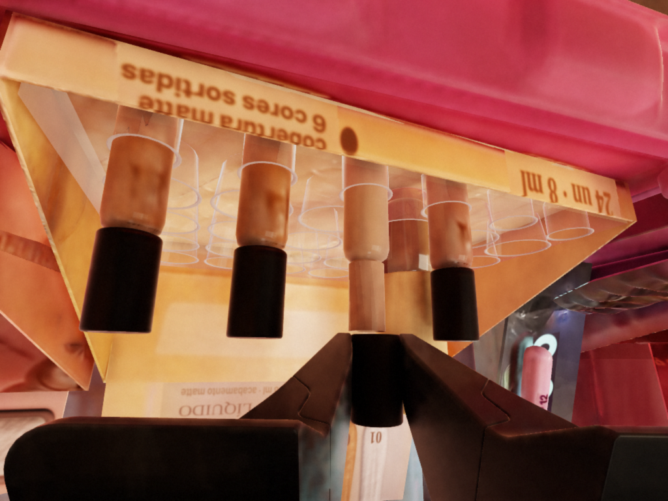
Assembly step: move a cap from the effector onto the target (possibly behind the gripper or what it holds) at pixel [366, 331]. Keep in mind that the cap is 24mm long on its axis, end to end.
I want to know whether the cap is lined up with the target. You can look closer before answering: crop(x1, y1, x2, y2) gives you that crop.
crop(300, 290, 460, 450)
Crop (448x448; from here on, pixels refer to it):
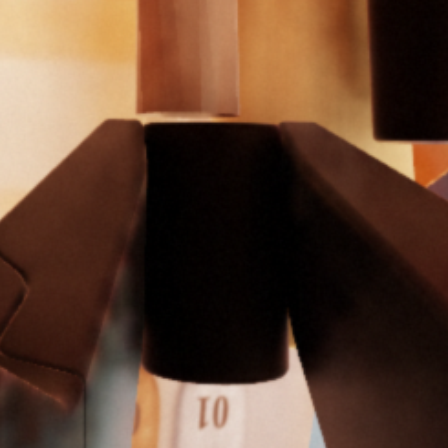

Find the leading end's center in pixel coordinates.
(210, 124)

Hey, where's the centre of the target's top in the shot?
(187, 115)

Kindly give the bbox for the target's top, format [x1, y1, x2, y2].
[135, 112, 239, 118]

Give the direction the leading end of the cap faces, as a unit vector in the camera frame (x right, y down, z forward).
[0.01, -0.96, 0.27]

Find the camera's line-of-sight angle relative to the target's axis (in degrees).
87

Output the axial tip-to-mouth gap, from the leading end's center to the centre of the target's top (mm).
0.9

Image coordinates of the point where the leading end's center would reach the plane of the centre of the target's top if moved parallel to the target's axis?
(210, 115)

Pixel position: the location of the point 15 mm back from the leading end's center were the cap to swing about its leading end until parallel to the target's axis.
(213, 276)
